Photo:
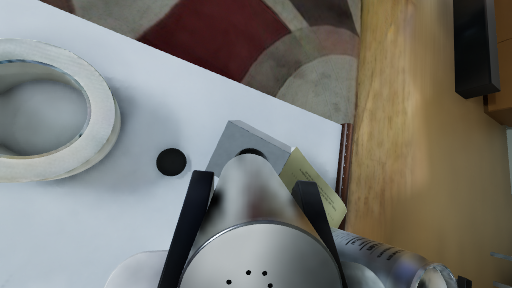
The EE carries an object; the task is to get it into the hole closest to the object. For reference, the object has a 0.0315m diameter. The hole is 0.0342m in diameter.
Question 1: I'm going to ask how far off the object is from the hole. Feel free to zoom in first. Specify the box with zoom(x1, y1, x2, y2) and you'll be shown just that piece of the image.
zoom(60, 8, 340, 288)
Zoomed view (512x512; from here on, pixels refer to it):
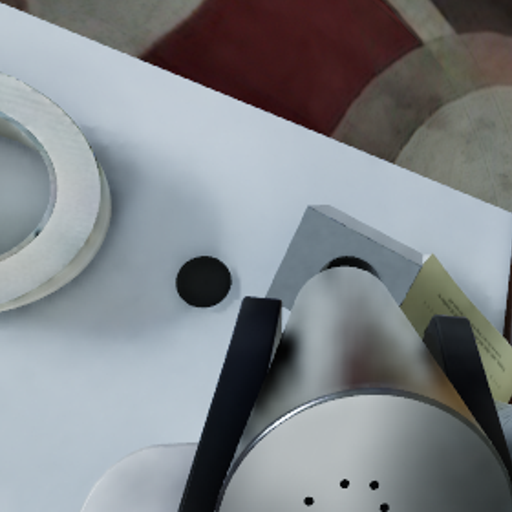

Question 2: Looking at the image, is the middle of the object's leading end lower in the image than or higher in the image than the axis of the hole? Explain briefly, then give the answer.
Leading end at (344, 317), hole at (348, 290)
Gap along the axis ≈ 67.6 mm
Pushed straight in, it lands at (373, 275)
Its miss has a component of 16.5 px up in the image
Scale that way ≈ 2.02 px/mm
Offset = 16.5 / 2.02 = 8.2 mm
So: higher

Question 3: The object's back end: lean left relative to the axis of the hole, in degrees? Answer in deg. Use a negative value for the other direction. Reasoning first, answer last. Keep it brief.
Leading end at (344, 317)
50 mm back along its center line: (353, 400)
If it were straight, that would be at (284, 402)
The difference has a component of 67.2 px right
At about 5.52 px/mm, that's 67.2 / 5.52 = 12.2 mm
Its back end leans asin(12.2 / 50) = 14° that way, so its leading end points left
So: -14
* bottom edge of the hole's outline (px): (348, 324)
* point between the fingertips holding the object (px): (351, 336)
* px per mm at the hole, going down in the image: 2.0
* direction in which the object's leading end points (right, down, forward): [-0.07, -0.11, 0.99]
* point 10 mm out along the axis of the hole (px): (344, 295)
